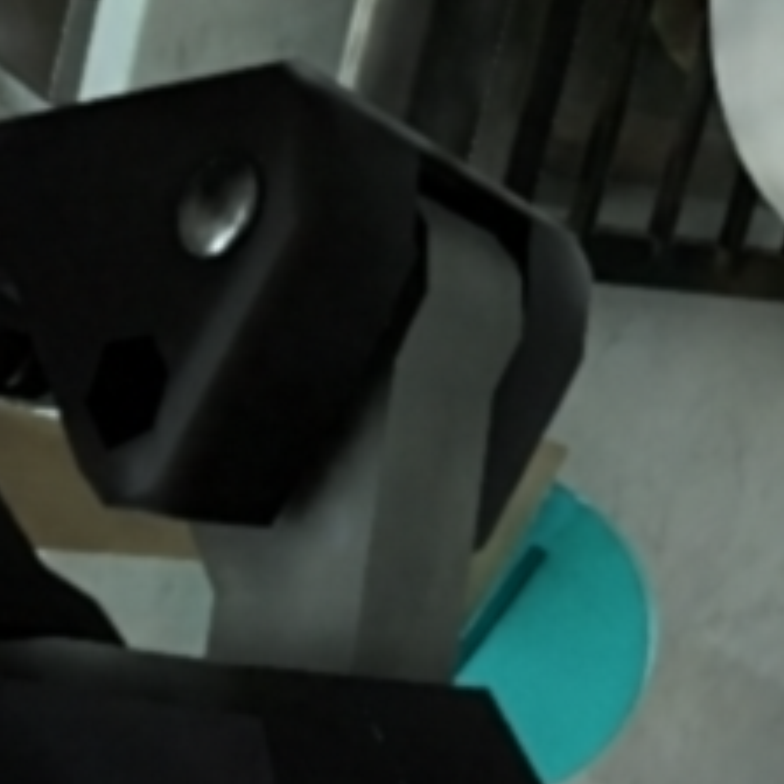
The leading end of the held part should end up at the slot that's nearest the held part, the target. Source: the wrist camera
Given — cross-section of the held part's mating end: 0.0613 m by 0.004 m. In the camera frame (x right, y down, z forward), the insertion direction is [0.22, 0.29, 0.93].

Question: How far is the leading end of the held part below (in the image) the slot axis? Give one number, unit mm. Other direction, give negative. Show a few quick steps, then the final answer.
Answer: Leading end at (515, 541), slot at (475, 635)
Gap along the axis ≈ 12.9 mm
Pushed straight in, it lands at (522, 542)
Its miss has a component of 93.3 px up in the image
Scale that way ≈ 3.53 px/mm
Offset = 93.3 / 3.53 = 26.4 mm
=> -26.4

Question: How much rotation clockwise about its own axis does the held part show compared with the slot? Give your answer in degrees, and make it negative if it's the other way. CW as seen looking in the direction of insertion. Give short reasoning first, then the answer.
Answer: Across its leading end, its midline runs from (466, 624) to (565, 455)
Matched to the slot, that would run from (461, 620) to (570, 458)
So it's rolled about 4° counterclockwise
=> -4

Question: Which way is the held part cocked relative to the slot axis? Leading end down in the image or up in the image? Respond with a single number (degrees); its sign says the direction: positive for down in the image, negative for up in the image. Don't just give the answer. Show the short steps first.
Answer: Leading end at (515, 541)
50 mm back along its center line: (429, 532)
If it were straight, that would be at (481, 535)
The difference has a component of 4.1 px up in the image
At about 4.24 px/mm, that's 4.1 / 4.24 = 1.0 mm
Its rear end leans asin(1.0 / 50) = 1° that way, so its leading end points down in the image
=> 1

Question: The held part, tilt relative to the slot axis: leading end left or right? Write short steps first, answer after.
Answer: Leading end at (515, 541)
50 mm back along its center line: (429, 532)
If it were straight, that would be at (481, 535)
The difference has a component of 53.3 px left
At about 4.21 px/mm, that's 53.3 / 4.21 = 12.7 mm
Its rear end leans asin(12.7 / 50) = 15° that way, so its leading end points right
=> Right

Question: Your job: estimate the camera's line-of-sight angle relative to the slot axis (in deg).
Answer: 11 degrees

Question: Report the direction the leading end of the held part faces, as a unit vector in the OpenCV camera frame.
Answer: [0.46, 0.28, 0.84]

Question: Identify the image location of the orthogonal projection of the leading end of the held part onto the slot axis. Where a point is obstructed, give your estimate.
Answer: (466, 638)

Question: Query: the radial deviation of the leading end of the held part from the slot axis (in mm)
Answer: 29.6 mm
